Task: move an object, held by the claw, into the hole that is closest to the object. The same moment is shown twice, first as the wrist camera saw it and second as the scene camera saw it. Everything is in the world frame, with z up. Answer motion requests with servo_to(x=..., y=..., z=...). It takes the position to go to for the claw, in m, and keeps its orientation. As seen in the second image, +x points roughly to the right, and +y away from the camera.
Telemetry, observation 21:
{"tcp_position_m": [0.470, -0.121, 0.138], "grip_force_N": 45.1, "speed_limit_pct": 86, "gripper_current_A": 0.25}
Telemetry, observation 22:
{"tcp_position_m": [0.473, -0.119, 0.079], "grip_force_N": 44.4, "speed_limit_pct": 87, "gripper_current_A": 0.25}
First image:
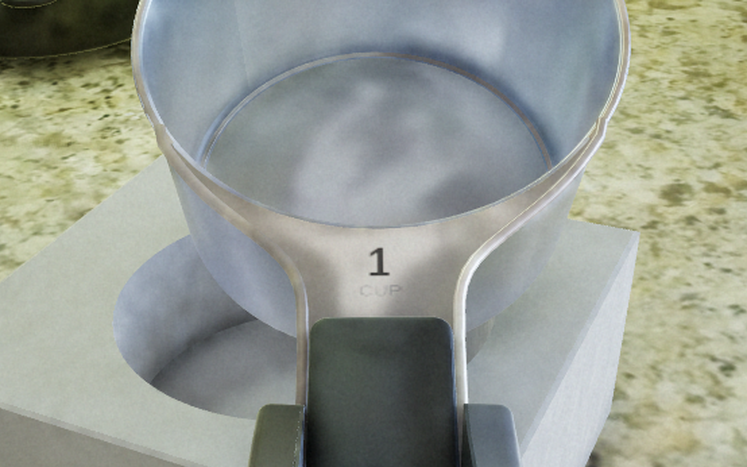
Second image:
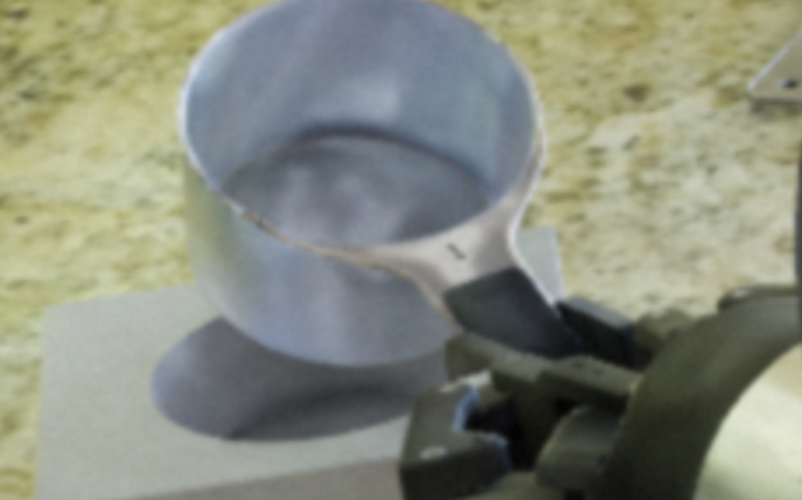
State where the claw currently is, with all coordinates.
[0.473, -0.119, 0.079]

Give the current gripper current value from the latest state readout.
0.25 A

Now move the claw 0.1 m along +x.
servo_to(x=0.573, y=-0.119, z=0.079)

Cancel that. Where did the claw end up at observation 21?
[0.470, -0.121, 0.138]
